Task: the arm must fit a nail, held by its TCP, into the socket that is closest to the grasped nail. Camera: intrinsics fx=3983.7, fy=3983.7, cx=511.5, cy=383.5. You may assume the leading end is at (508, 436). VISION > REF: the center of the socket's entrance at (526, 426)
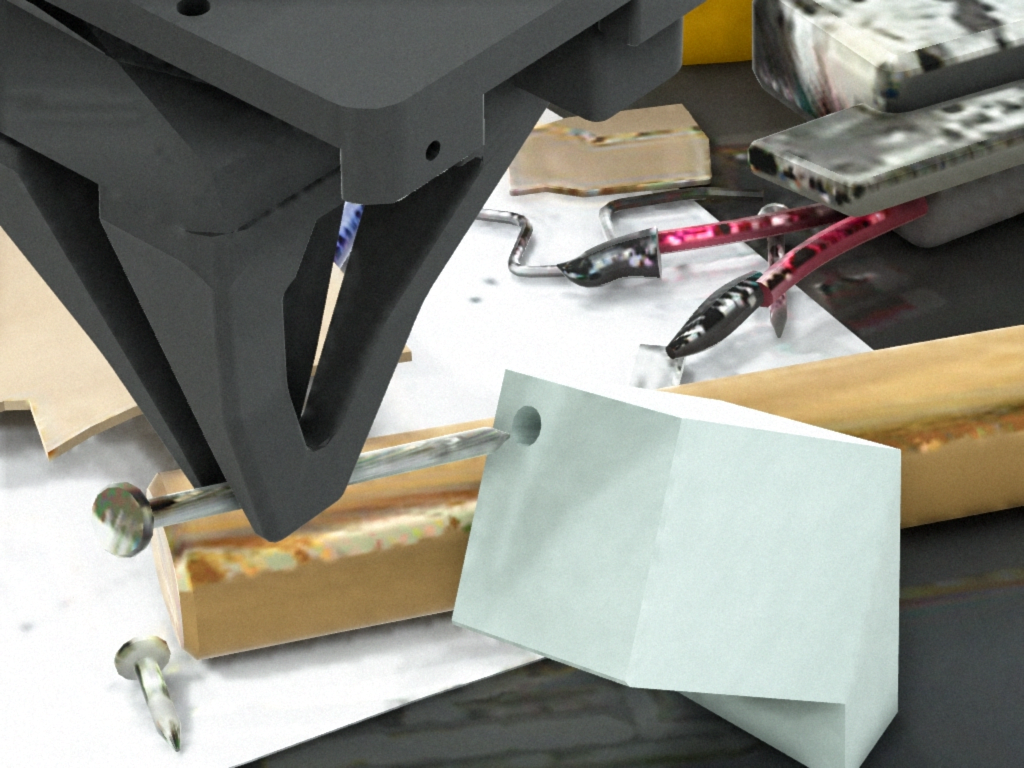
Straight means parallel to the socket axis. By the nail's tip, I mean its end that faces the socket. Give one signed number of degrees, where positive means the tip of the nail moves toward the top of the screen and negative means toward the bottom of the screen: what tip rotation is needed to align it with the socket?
-12

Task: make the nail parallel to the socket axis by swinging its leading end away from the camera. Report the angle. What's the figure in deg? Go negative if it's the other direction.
-12

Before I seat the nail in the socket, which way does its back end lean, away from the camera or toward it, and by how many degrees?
Toward the camera, by 12 degrees.

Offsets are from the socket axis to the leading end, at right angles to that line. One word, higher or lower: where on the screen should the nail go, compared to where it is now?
higher

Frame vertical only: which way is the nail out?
Toward the bottom

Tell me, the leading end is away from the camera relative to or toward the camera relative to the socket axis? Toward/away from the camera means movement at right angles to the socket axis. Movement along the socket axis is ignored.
away
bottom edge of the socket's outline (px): (523, 447)
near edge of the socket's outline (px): (541, 428)
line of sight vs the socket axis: 46°
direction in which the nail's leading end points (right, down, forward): [0.58, -0.11, 0.81]
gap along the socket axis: 2.4 mm
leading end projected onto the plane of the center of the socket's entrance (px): (519, 437)
